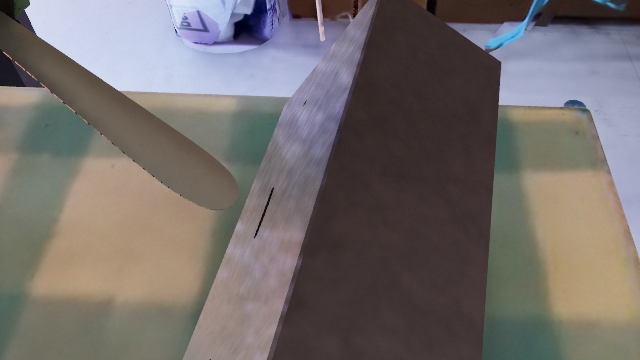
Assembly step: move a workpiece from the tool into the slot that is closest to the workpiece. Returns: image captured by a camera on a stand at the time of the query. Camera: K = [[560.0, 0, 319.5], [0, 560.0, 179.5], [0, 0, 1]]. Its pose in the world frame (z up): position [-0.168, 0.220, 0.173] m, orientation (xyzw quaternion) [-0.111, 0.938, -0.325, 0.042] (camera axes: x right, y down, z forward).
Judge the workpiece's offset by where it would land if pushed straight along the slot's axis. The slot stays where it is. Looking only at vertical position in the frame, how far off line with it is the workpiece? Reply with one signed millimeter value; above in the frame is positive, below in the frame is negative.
-1.4 mm
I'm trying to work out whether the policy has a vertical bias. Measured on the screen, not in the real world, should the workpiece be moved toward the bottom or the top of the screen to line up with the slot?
Top
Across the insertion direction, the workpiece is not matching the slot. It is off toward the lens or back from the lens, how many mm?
Back from the lens, 2.2 mm.
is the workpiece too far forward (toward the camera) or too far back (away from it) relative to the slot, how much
too far back, 2.2 mm
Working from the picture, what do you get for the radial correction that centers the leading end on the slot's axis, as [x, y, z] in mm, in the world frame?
[-1.3, 0.0, 2.3]
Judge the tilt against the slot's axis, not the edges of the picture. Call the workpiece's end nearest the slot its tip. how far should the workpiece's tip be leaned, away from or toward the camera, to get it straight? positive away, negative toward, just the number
+12°
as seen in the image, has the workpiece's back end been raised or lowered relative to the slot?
it's been raised.
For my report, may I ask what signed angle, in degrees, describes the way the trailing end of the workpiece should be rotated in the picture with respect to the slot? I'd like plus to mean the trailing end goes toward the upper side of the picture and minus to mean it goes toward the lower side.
-8°
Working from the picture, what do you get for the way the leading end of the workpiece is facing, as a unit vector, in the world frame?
[-0.89, 0.22, -0.40]
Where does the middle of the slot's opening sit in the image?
[264, 211]
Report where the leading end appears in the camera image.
[234, 201]
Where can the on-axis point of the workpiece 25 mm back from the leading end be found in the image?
[154, 145]
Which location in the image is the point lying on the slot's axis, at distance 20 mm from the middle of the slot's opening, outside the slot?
[194, 174]
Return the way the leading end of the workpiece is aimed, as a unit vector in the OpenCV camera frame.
[0.81, 0.58, 0.05]
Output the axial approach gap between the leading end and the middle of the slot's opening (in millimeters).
7.7
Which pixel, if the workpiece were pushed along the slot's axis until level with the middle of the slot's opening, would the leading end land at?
[260, 215]
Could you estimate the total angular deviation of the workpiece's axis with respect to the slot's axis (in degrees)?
14
